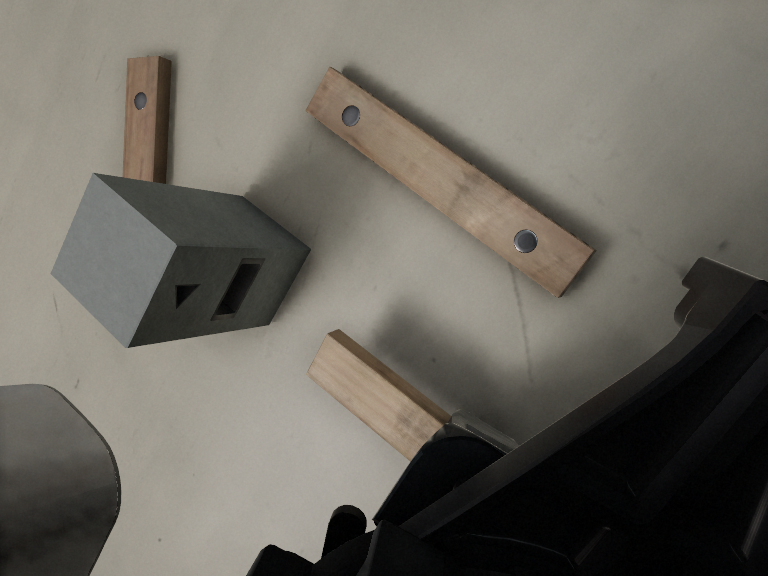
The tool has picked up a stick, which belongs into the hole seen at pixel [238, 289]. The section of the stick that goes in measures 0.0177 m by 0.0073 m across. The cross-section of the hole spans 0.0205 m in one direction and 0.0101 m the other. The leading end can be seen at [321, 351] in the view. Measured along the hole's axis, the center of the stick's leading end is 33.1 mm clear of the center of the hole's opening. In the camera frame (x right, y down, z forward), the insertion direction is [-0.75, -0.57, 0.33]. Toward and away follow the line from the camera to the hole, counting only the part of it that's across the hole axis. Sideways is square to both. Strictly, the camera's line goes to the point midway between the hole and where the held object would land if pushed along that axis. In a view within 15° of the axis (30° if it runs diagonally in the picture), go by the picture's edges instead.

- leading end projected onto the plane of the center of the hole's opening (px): [253, 293]
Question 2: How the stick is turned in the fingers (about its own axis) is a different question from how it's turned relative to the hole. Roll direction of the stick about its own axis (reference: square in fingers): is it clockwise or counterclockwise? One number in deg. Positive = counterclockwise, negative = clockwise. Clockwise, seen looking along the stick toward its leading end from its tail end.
8
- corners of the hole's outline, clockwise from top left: [241, 263], [261, 263], [234, 313], [214, 315]
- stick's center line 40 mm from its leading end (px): [416, 427]
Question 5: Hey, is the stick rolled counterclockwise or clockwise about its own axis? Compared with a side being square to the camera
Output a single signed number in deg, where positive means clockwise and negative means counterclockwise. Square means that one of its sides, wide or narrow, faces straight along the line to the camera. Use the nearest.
-33
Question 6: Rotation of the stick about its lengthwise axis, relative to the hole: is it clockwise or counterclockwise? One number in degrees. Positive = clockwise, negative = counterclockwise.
-7
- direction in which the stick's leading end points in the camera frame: [-0.77, -0.55, 0.33]
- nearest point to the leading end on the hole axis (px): [308, 349]
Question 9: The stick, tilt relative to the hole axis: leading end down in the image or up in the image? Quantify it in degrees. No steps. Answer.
down, 1°
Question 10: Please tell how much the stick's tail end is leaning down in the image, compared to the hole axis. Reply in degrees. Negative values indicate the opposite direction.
-1
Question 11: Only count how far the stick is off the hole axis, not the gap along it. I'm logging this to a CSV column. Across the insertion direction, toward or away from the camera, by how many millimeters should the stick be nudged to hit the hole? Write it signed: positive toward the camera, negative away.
9.9
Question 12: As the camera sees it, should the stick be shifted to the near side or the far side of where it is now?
the near side
